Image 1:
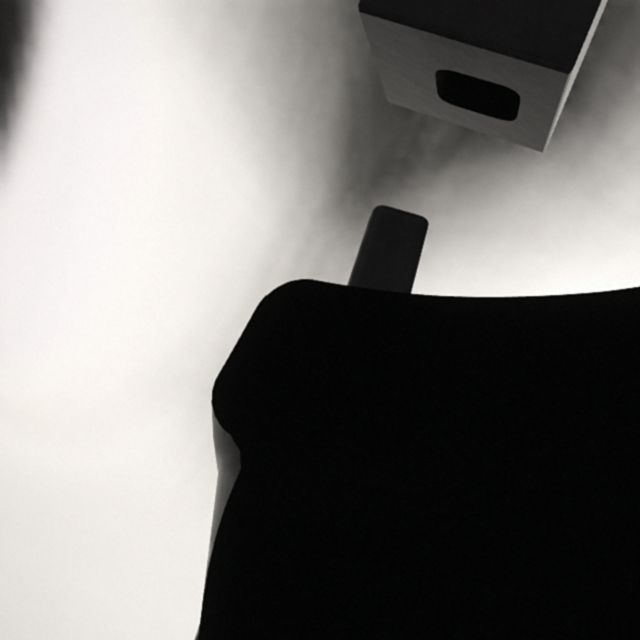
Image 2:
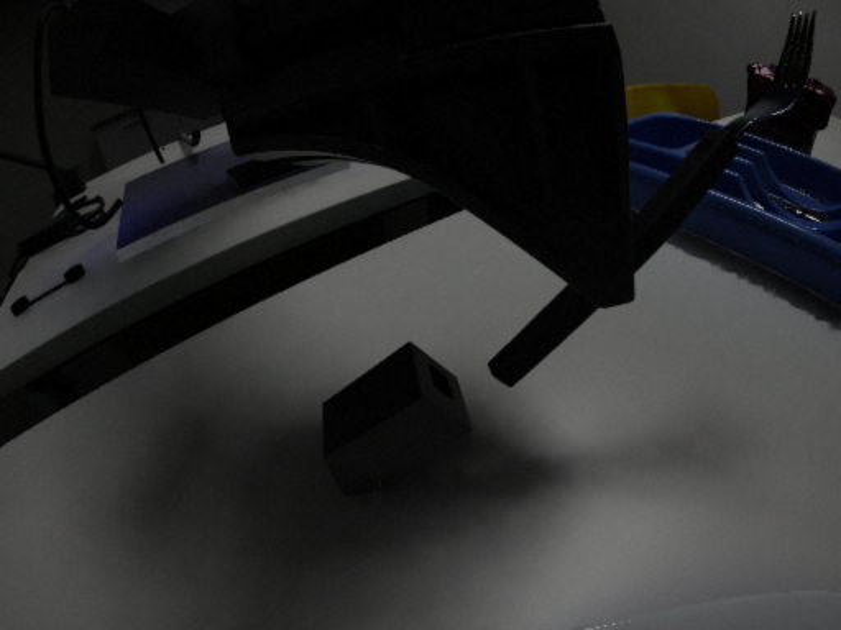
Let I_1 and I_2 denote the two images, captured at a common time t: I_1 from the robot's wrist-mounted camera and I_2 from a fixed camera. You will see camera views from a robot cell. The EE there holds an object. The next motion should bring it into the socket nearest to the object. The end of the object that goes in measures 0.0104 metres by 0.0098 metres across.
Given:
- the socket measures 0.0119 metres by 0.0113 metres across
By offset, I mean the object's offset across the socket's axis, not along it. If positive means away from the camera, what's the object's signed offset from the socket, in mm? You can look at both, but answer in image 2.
+3 mm

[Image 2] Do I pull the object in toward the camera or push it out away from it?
Pull it in toward the camera, 3 mm.

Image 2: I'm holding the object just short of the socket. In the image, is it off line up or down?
down

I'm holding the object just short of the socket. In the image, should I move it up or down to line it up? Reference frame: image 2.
up

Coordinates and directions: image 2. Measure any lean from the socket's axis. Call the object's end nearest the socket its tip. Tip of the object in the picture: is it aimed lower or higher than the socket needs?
lower

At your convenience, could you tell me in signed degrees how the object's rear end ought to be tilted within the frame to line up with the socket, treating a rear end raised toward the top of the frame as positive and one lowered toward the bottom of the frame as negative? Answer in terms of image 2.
-10°
